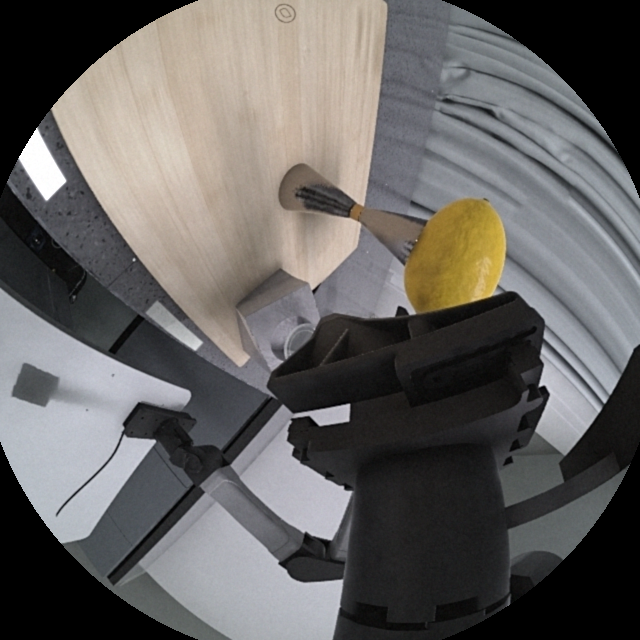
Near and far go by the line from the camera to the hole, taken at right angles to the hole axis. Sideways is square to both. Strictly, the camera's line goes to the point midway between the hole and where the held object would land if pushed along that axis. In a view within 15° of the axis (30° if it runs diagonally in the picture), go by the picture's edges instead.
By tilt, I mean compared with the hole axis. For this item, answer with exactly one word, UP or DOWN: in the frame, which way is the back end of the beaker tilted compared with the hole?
UP
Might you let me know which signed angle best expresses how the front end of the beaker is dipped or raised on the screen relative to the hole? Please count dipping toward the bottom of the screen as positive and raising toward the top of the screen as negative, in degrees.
+16°
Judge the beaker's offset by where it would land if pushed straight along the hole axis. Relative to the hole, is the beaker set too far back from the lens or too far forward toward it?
Too far forward toward the lens, 3 mm.
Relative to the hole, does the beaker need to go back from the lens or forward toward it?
Back from the lens, 3 mm.
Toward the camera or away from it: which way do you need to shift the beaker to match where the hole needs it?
Away
